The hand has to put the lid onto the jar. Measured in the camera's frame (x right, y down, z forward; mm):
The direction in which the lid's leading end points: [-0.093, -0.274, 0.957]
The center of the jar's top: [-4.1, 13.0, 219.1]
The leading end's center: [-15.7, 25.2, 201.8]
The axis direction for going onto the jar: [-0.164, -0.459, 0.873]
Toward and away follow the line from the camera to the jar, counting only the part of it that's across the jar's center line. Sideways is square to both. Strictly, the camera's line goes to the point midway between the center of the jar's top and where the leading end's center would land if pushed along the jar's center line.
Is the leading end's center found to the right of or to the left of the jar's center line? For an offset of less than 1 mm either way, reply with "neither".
left
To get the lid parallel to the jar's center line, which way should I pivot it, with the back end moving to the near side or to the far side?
far side
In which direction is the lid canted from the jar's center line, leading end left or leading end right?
right
